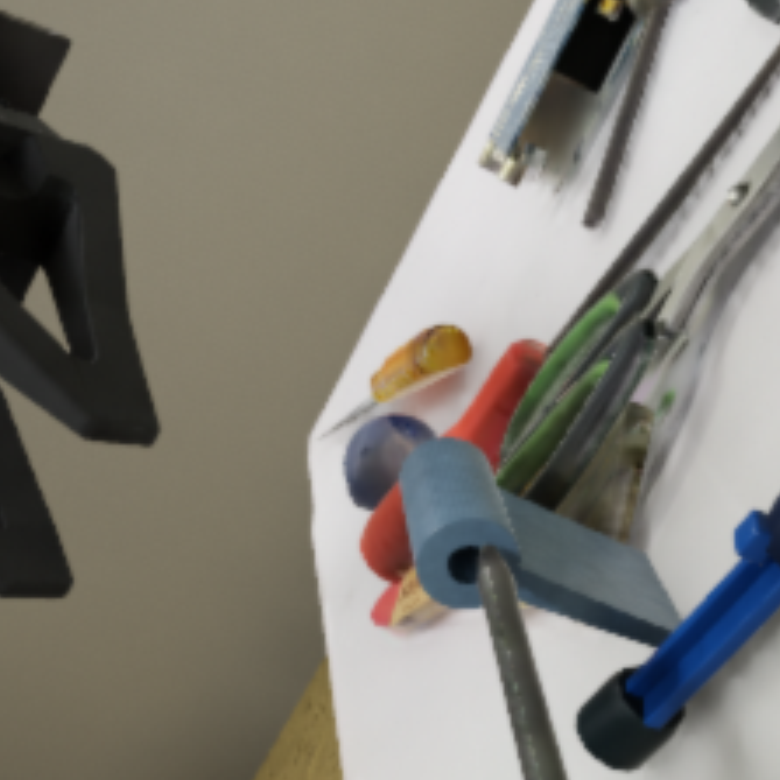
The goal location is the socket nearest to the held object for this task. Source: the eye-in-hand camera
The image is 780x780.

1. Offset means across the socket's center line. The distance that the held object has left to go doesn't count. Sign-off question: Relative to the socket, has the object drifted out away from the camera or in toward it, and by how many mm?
In toward the camera, 1.9 mm
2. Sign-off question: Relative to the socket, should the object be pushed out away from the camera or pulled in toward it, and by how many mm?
Out away from the camera, 1.9 mm
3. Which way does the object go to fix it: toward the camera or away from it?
Away from the camera, 1.9 mm.
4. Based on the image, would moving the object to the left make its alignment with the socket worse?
No
